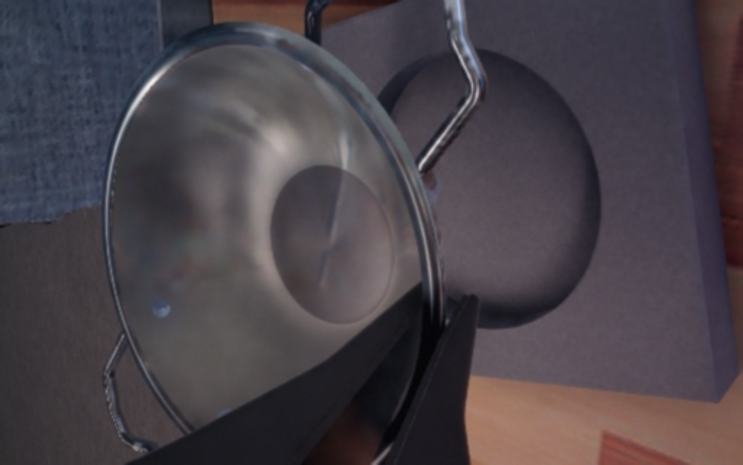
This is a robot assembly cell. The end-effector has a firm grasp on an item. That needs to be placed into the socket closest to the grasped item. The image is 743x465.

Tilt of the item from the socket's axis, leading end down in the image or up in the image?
down
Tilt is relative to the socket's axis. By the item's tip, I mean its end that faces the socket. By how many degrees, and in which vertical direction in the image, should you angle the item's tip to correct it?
3° up
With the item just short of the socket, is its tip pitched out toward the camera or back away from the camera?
Back away from the camera
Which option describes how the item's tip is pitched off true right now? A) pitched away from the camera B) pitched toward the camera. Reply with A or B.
A
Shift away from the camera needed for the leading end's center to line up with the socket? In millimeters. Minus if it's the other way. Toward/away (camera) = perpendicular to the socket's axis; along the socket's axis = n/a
-7
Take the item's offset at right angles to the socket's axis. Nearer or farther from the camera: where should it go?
nearer
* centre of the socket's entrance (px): (463, 194)
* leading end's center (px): (329, 243)
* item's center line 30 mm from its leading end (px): (235, 270)
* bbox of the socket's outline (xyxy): [357, 47, 600, 329]
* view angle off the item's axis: 42°
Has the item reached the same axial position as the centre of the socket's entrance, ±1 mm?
no
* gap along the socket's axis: 47 mm
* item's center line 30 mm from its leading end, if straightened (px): (230, 280)
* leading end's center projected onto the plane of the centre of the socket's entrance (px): (444, 201)
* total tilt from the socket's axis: 6°
